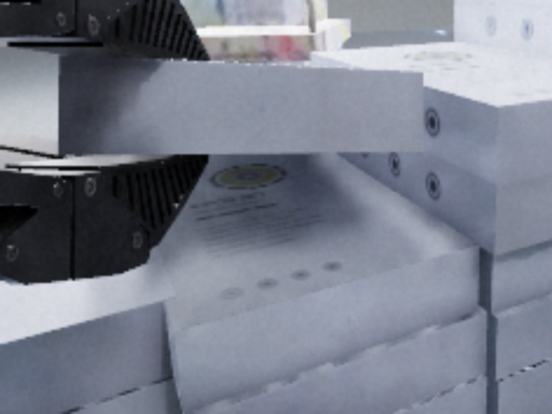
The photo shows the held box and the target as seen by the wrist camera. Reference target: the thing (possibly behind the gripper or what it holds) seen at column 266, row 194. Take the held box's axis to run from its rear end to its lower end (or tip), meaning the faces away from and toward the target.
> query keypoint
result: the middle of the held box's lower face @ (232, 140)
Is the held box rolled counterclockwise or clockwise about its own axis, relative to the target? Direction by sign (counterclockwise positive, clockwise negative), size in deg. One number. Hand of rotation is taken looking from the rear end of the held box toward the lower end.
-7
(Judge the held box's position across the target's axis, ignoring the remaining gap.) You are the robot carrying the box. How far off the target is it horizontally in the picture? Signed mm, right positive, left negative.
-13.9 mm
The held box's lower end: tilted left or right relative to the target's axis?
left
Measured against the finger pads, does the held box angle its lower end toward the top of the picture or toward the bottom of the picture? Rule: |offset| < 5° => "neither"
down
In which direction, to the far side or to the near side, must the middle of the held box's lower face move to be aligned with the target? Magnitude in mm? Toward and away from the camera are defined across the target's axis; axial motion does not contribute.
Hard to tell from this view: somewhere between 7.0 mm to the near side and 7.0 mm to the far side. A closer look or another angle would help.
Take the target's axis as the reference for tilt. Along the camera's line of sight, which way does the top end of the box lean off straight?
Away from the camera
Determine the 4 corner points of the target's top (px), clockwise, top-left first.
(125, 161), (307, 134), (480, 244), (171, 332)
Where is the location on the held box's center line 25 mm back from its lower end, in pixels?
(232, 87)
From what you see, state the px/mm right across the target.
2.1
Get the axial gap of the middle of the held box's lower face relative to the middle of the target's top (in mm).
27.7 mm
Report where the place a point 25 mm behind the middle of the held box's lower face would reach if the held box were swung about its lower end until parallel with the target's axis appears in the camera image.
(227, 88)
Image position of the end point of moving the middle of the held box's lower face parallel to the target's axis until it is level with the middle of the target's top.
(236, 194)
